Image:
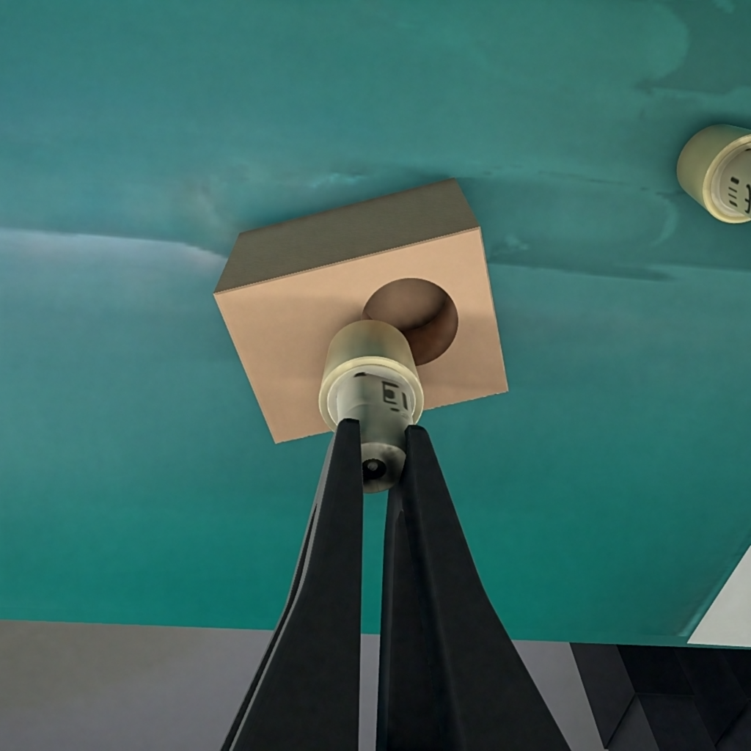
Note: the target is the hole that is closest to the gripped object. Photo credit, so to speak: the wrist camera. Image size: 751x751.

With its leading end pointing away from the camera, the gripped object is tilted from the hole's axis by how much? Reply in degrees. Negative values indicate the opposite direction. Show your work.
Leading end at (369, 356)
30 mm back along its center line: (372, 433)
If it were straight, that would be at (372, 432)
The difference has a component of 1.2 px away from the camera
At about 4.11 px/mm, that's 1.2 / 4.11 = 0.3 mm
Its tail end leans asin(0.3 / 30) = 1° that way, so its leading end points towards the camera
Final answer: -1

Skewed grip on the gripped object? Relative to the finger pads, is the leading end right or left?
right

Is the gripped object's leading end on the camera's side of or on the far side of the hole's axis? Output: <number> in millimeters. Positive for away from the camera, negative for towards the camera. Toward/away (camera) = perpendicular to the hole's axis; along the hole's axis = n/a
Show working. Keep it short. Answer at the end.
Leading end at (369, 356), hole at (409, 324)
Gap along the axis ≈ 6.6 mm
Pushed straight in, it lands at (368, 343)
Its miss has a component of 15.1 px away from the camera
Scale that way ≈ 3.65 px/mm
Offset = 15.1 / 3.65 = 4.1 mm
Final answer: 4.1

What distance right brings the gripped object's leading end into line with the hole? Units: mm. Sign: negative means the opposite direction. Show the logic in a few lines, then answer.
Leading end at (369, 356), hole at (409, 324)
Gap along the axis ≈ 6.6 mm
Pushed straight in, it lands at (368, 343)
Its miss has a component of 42.8 px left
Scale that way ≈ 4.12 px/mm
Offset = 42.8 / 4.12 = 10.4 mm
Final answer: 10.4
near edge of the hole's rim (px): (405, 278)
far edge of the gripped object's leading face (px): (373, 392)
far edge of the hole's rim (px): (413, 366)
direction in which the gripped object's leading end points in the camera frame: [-0.03, -0.53, 0.85]
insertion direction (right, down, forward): [-0.03, -0.52, 0.85]
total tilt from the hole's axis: 1°
